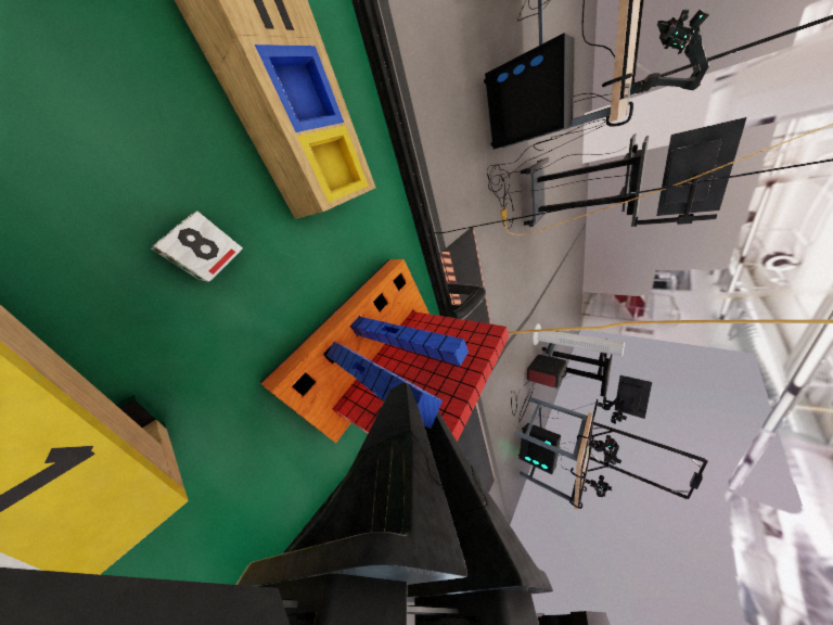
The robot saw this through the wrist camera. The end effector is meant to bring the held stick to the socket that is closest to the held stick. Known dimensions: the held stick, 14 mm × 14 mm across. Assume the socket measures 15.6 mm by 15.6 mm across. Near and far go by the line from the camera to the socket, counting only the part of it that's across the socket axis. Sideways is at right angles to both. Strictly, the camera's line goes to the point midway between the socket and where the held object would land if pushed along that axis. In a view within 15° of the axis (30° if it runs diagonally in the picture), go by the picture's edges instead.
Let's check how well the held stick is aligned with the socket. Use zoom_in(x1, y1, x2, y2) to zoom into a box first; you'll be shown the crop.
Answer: zoom_in(290, 280, 400, 390)
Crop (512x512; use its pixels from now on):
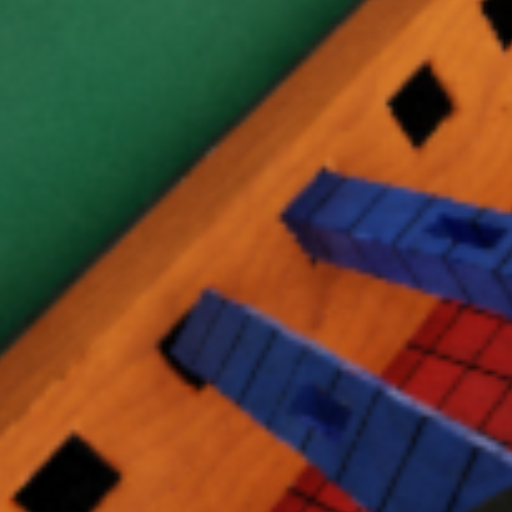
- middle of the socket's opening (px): [207, 341]
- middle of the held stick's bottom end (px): [218, 332]
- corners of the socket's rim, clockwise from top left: [212, 284], [256, 337], [201, 398], [153, 347]
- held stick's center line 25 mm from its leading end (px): [260, 360]
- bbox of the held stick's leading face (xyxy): [169, 286, 265, 378]
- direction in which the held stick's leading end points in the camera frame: [-0.56, -0.07, 0.83]
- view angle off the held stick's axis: 21°
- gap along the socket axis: 0.47 cm
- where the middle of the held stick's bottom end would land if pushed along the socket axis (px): [205, 327]
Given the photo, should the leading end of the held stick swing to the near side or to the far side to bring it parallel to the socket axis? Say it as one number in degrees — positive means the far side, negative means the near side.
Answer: -15
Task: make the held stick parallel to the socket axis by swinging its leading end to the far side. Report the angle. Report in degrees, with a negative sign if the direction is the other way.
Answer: -15
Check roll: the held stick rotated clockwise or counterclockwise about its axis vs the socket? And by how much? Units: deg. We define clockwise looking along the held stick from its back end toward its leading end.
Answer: counterclockwise, 22°
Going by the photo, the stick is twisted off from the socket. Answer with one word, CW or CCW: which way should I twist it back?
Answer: CW
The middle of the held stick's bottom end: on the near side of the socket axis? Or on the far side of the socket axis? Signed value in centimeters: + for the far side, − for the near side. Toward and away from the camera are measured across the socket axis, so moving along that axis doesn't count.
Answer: -0.17
